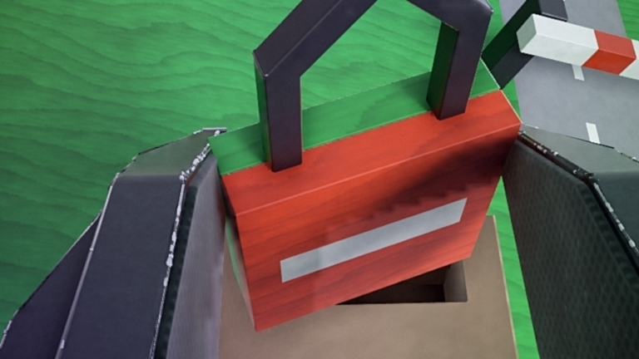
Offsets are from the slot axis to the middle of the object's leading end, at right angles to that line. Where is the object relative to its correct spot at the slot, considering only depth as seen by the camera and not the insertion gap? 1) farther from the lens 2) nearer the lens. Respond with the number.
2

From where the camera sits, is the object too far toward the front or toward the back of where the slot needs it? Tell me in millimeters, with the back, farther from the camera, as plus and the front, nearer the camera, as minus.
-8.0 mm

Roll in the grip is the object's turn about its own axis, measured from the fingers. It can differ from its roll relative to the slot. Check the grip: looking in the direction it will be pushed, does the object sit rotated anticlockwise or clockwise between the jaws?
It sits rotated anticlockwise between the jaws.

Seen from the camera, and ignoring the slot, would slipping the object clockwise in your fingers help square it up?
Yes

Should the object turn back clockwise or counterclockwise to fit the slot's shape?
clockwise

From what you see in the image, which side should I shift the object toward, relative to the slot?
The right

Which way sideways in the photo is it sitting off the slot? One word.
left
